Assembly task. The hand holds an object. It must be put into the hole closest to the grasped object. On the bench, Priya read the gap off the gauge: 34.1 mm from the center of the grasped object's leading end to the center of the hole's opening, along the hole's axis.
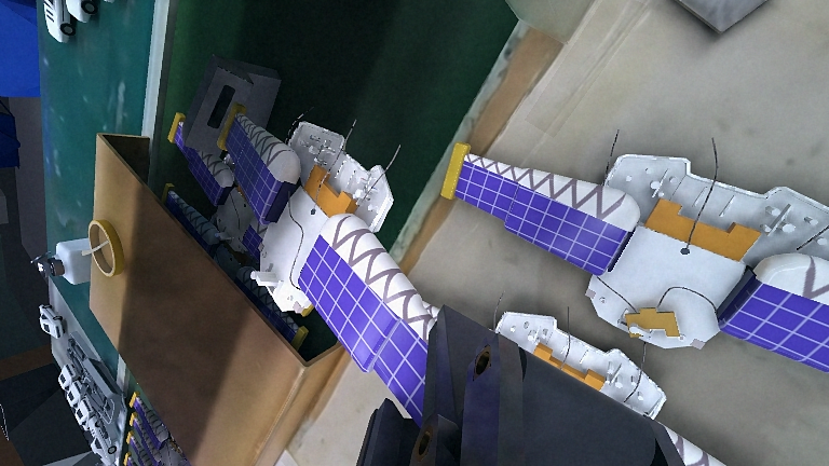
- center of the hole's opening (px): [221, 107]
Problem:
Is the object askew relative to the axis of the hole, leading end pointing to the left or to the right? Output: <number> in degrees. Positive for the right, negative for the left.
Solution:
-6.8
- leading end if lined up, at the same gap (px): [227, 124]
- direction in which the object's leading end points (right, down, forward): [-0.60, -0.54, 0.58]
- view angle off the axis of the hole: 22.7 degrees
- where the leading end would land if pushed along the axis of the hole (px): [223, 107]
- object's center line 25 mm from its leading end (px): [238, 135]
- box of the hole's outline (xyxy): [206, 83, 236, 129]
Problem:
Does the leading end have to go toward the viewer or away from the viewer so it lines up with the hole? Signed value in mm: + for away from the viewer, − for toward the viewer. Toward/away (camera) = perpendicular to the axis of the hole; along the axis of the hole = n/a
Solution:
-0.7
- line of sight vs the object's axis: 23.1 degrees
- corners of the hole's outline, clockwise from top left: [224, 83], [236, 89], [217, 129], [206, 125]
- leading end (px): [229, 124]
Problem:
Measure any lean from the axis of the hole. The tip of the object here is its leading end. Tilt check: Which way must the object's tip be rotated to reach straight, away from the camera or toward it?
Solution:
The tip must be rotated 2.9° toward the camera.
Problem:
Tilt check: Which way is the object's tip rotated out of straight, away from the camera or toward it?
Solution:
The tip is rotated 2.9° away from the camera.
